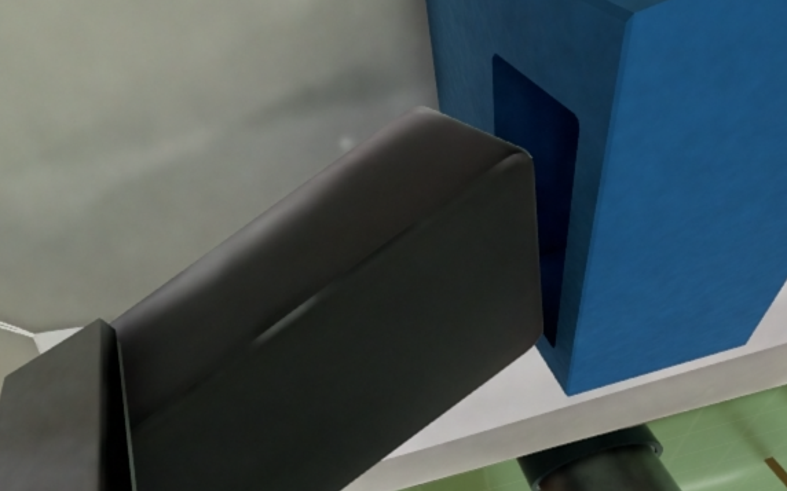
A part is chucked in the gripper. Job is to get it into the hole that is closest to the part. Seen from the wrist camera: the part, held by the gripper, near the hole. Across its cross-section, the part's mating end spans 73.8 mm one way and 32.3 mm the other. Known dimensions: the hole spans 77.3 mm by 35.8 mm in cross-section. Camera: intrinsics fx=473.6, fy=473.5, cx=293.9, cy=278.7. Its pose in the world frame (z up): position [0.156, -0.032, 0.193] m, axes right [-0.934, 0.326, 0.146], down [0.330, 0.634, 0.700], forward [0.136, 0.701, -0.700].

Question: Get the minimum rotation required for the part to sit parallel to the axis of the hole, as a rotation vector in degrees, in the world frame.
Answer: [0, 19, -5]

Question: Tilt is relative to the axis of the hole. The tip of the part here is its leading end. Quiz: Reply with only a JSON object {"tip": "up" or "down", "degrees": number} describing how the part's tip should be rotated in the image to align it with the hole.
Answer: {"tip": "down", "degrees": 17}

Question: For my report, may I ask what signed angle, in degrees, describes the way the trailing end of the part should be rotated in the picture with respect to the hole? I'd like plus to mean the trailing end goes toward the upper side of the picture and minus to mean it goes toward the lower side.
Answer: +17°

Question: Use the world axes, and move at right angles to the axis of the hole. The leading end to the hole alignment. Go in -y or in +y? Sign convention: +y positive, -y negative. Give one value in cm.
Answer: 0.0

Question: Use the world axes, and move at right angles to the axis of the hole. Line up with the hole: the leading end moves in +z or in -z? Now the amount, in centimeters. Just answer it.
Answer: 0.0 cm

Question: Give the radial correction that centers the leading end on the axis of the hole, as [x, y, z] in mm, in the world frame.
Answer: [0.0, -0.1, -0.2]

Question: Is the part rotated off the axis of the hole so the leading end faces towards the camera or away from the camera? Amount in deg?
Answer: Away, 10°

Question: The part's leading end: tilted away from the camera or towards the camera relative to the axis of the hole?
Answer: Away

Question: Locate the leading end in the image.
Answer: (494, 228)

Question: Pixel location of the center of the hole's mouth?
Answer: (526, 216)

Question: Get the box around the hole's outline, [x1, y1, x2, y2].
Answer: [491, 45, 580, 351]

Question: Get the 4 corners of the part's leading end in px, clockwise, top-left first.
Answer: (430, 101), (536, 147), (547, 333), (470, 274)

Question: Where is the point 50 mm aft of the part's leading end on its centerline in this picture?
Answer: (339, 341)

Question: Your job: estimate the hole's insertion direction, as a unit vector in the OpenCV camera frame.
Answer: [0.93, -0.33, -0.14]

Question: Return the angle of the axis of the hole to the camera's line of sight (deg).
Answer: 71°

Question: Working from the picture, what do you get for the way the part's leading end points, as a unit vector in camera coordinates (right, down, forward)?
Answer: [0.81, -0.58, 0.04]

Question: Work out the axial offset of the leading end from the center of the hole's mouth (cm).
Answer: 0.9 cm

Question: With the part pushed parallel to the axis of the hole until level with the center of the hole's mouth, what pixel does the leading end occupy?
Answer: (527, 217)

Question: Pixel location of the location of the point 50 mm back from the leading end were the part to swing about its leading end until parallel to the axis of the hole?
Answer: (314, 291)
